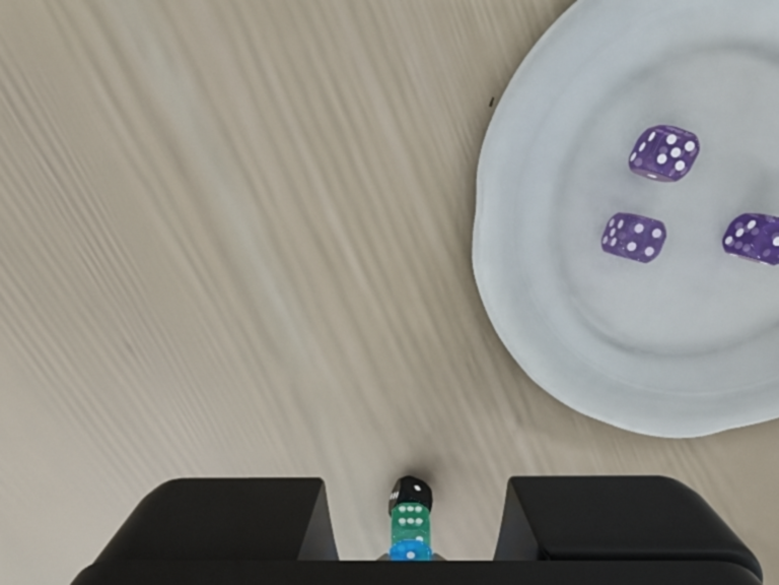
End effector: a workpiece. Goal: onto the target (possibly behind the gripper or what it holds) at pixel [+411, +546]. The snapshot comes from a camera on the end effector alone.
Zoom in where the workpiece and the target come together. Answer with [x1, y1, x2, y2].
[360, 475, 470, 585]
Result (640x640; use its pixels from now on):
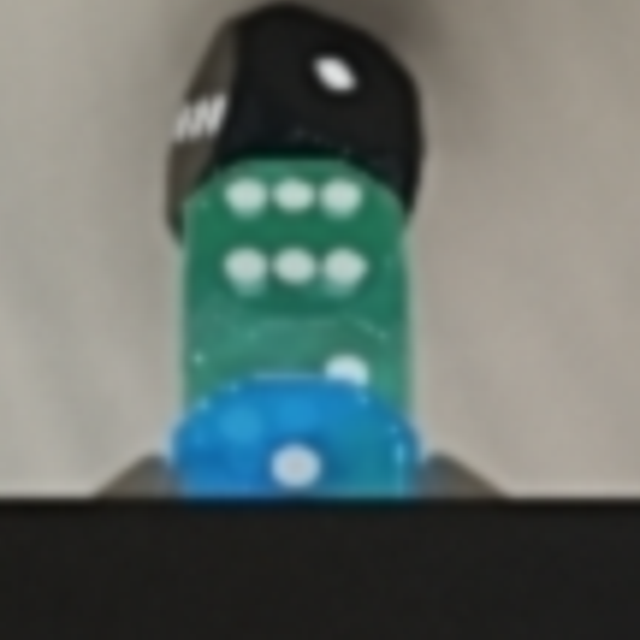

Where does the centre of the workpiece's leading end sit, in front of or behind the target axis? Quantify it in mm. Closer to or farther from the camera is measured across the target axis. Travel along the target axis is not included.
In front, 1.8 mm

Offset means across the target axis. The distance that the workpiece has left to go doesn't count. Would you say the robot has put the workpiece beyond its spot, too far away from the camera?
No

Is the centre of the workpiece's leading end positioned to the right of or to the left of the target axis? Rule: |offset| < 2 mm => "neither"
neither
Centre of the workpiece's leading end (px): (294, 467)
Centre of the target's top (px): (297, 415)
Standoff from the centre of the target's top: 5.4 mm
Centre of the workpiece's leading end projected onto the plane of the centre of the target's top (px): (292, 391)
